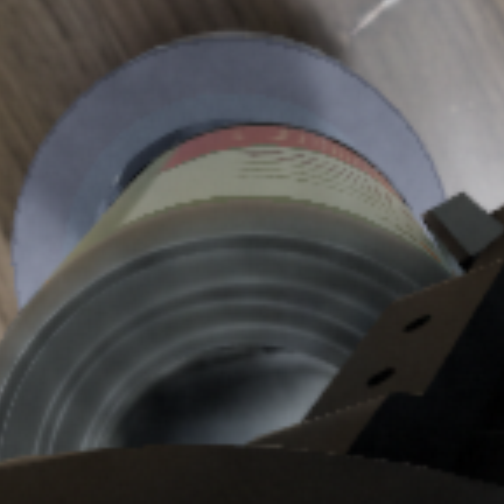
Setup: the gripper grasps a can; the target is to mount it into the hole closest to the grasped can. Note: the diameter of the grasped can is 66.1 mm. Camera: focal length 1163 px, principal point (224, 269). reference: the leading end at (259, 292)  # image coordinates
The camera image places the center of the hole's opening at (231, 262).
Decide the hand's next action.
Move the can 6.1 mm left and 5.2 mm down in the image. Then slide it straight in.

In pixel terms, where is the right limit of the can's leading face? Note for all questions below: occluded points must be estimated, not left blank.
(430, 293)

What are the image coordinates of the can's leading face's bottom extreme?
(258, 452)

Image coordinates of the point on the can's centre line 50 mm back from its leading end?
(256, 366)

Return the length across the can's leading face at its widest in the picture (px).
340 px

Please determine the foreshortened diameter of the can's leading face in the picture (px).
329 px

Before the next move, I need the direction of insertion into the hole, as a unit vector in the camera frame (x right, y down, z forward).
[0.02, -0.23, 0.97]

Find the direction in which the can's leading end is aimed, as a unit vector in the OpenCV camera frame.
[0.04, -0.21, 0.98]

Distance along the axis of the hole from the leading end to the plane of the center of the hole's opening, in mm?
Unclear when looking along the axis: probably 35 to 63 mm. A look from the side would help.

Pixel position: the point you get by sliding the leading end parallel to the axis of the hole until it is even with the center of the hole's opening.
(257, 241)

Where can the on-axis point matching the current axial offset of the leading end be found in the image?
(228, 317)
